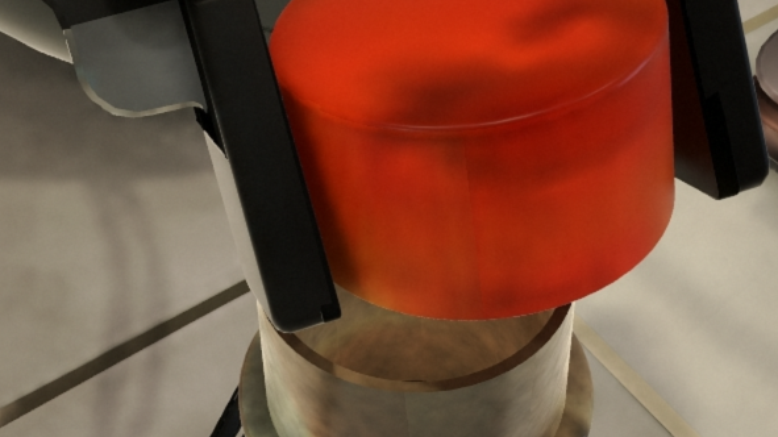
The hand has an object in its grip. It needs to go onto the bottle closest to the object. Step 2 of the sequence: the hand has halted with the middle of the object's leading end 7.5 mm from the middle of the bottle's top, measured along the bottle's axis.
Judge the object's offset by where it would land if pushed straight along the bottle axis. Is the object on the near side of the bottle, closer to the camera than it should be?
No

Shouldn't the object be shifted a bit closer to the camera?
Yes

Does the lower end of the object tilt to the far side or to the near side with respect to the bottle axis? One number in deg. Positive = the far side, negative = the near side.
-11

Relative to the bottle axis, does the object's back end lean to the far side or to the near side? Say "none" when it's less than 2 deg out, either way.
far side

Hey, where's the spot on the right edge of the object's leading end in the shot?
(674, 187)

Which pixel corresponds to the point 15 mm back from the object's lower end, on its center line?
(472, 91)

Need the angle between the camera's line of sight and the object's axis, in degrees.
54

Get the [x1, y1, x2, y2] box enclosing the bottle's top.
[253, 147, 577, 392]

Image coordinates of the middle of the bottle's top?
(414, 261)

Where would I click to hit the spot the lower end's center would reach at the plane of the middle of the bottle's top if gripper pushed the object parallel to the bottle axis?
(483, 244)

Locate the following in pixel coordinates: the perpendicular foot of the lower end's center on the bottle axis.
(414, 218)

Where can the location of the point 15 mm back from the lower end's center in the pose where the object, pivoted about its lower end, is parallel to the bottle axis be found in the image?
(488, 107)

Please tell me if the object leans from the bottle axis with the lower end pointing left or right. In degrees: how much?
7 deg right

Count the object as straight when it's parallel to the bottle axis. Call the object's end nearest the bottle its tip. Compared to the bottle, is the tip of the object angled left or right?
Right.

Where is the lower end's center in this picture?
(484, 201)
